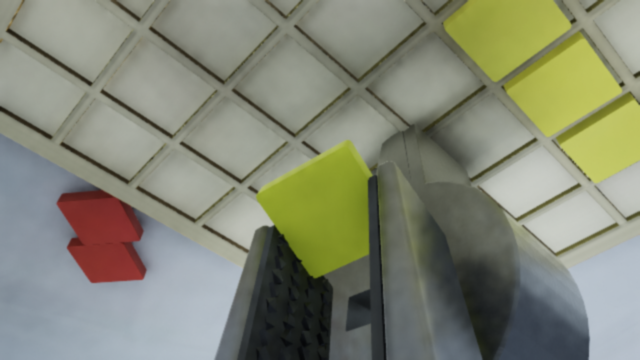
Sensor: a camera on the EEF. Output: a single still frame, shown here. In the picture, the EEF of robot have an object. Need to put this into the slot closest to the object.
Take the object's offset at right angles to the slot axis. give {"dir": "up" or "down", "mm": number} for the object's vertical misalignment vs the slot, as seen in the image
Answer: {"dir": "up", "mm": 4.9}
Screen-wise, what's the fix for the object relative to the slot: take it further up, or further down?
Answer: Take it further down on the screen.
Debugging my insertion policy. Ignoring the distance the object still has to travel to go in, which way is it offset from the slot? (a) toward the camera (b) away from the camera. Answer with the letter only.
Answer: a
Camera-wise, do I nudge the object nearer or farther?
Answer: farther
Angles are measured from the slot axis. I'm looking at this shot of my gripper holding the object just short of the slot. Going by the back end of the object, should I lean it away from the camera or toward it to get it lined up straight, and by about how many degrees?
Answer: Toward the camera, 10°
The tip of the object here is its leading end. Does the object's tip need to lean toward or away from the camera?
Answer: It needs to lean away from the camera.
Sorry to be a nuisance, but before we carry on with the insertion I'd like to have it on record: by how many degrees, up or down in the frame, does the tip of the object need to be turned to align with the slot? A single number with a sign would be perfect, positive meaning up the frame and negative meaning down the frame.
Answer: +21°
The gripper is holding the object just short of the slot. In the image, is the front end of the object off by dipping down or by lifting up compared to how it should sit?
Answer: down
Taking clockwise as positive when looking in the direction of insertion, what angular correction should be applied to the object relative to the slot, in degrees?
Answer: 14°
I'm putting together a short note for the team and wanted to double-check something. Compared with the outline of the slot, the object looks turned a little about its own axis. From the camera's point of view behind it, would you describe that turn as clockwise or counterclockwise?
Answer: Counterclockwise
